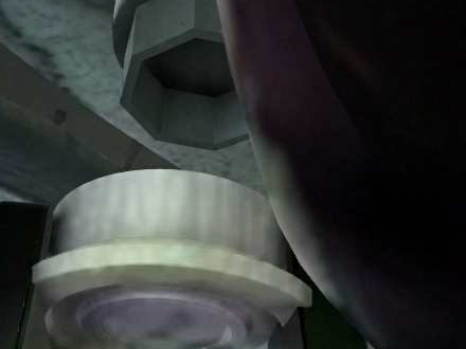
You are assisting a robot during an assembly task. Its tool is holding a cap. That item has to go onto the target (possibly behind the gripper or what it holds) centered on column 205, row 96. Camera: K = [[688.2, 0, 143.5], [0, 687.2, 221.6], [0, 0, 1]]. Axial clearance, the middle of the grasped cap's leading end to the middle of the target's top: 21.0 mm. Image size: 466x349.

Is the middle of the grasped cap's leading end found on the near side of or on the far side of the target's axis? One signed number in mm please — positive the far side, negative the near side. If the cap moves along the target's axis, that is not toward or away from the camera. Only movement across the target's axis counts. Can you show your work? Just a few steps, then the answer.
Leading end at (169, 234), target at (205, 96)
Gap along the axis ≈ 21.0 mm
Pushed straight on, it lands at (175, 104)
Its miss has a component of 8.7 px to the far side
Scale that way ≈ 5.05 px/mm
Offset = 8.7 / 5.05 = 1.7 mm
Final answer: 1.7

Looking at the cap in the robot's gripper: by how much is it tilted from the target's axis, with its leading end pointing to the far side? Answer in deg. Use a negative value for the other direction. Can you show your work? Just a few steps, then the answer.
Leading end at (169, 234)
10 mm back along its center line: (164, 310)
If it were straight, that would be at (165, 309)
The difference has a component of 1.1 px to the far side
At about 3.81 px/mm, that's 1.1 / 3.81 = 0.3 mm
Its tail end leans asin(0.3 / 10) = 2° that way, so its leading end points to the near side
Final answer: -2

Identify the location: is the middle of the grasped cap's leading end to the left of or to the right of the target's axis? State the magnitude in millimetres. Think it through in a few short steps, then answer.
Leading end at (169, 234), target at (205, 96)
Gap along the axis ≈ 21.0 mm
Pushed straight on, it lands at (175, 104)
Its miss has a component of 29.6 px left
Scale that way ≈ 7.36 px/mm
Offset = 29.6 / 7.36 = 4.0 mm
Final answer: left, 4.0 mm

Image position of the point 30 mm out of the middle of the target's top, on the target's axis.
(201, 295)

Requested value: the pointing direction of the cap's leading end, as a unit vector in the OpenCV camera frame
[0.06, -0.86, 0.51]

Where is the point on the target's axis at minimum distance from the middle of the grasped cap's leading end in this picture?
(202, 227)
